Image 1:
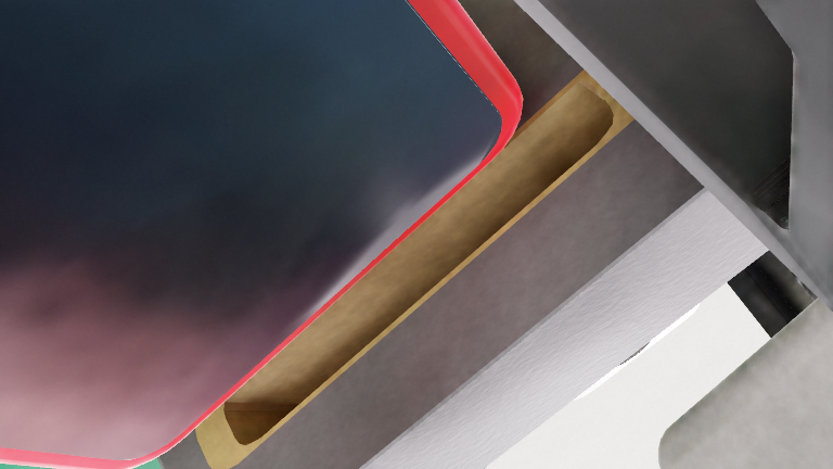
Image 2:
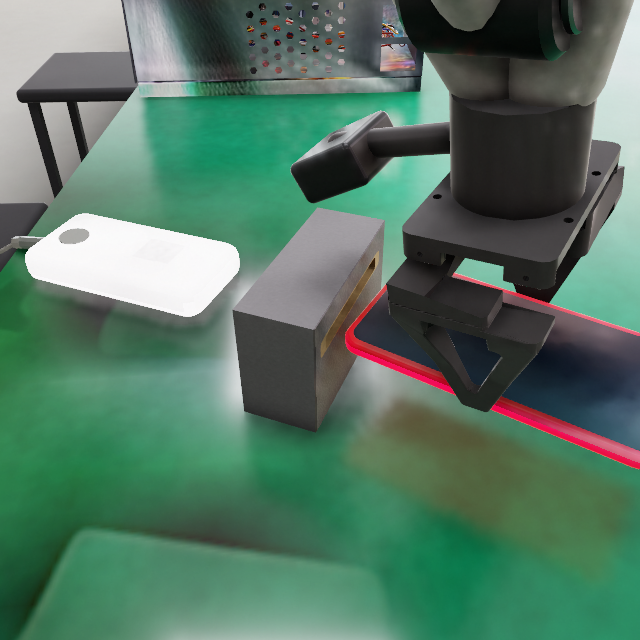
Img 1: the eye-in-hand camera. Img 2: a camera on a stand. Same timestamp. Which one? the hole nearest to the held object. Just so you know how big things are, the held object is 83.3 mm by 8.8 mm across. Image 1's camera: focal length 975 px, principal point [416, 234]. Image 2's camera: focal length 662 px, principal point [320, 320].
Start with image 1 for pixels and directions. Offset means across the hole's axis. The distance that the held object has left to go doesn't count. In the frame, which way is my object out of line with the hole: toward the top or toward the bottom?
bottom
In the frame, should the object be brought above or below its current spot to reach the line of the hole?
Above
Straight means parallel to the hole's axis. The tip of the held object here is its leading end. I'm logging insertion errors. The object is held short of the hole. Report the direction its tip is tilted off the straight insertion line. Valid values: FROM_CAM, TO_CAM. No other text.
FROM_CAM
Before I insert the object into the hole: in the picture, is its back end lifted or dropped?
Lifted
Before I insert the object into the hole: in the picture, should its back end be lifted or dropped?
Dropped
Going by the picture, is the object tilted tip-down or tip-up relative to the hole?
tip-down
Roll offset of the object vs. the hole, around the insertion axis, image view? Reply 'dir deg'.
ccw 6
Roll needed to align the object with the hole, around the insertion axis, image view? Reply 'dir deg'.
cw 6
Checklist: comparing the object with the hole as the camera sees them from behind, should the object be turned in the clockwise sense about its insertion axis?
Yes
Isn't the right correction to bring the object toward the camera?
Yes
